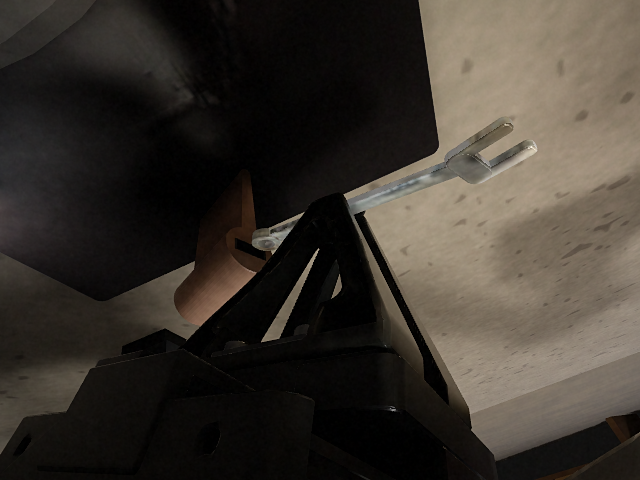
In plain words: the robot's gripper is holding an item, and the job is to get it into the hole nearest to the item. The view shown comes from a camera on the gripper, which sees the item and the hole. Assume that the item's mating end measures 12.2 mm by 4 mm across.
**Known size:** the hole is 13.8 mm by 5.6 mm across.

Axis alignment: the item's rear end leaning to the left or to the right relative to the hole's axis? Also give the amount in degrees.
Right, 19°
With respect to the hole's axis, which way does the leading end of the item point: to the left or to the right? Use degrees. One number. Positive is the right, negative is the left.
-19
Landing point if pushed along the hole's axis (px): [250, 249]
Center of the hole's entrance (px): [250, 249]
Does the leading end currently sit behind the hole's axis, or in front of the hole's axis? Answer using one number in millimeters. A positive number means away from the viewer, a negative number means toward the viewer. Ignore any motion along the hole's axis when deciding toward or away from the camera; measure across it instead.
0.0
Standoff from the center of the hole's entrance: 4.0 mm
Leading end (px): [255, 244]
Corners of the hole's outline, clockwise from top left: [237, 239], [263, 250], [264, 259], [237, 248]
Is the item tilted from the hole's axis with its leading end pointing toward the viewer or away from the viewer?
Away
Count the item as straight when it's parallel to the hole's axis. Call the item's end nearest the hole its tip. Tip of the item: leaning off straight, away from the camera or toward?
Away
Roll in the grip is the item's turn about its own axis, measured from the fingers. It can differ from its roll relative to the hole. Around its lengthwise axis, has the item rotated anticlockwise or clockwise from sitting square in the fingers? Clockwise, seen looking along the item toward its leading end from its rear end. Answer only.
Anticlockwise
